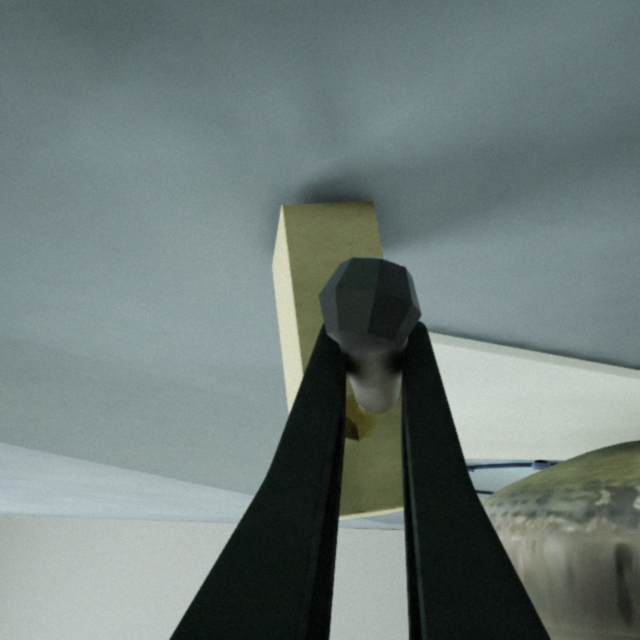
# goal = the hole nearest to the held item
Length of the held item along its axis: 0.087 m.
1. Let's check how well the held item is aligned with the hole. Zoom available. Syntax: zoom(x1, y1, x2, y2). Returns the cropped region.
zoom(290, 310, 460, 480)
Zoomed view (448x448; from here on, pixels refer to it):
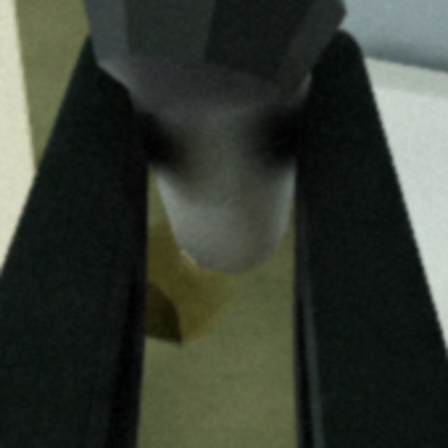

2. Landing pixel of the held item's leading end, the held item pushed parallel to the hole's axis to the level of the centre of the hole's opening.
[192, 256]

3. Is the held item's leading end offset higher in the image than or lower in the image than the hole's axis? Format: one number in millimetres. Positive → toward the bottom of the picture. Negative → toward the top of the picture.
-2.7

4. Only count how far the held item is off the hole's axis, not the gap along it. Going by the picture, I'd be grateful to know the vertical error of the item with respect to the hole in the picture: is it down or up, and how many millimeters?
Up, 2.7 mm

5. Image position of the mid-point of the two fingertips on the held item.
[222, 59]

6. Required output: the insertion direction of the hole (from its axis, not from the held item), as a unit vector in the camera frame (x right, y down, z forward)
[-0.13, 0.33, 0.93]

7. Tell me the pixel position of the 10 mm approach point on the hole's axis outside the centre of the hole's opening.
[193, 262]

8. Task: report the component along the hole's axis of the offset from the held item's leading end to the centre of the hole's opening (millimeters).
18.2 mm

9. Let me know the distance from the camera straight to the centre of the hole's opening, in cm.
18.2 cm

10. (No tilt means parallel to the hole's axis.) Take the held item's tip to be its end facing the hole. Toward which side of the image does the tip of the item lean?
Right

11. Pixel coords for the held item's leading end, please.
[229, 217]

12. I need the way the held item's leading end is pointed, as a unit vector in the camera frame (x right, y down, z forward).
[0.10, 0.25, 0.96]

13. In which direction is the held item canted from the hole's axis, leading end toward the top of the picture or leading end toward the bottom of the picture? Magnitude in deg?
Up, 5 degrees

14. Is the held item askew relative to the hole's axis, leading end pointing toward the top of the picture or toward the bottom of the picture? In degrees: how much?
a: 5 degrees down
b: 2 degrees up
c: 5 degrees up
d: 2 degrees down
c

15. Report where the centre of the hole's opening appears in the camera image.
[174, 281]

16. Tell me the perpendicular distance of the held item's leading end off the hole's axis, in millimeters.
3.3 mm
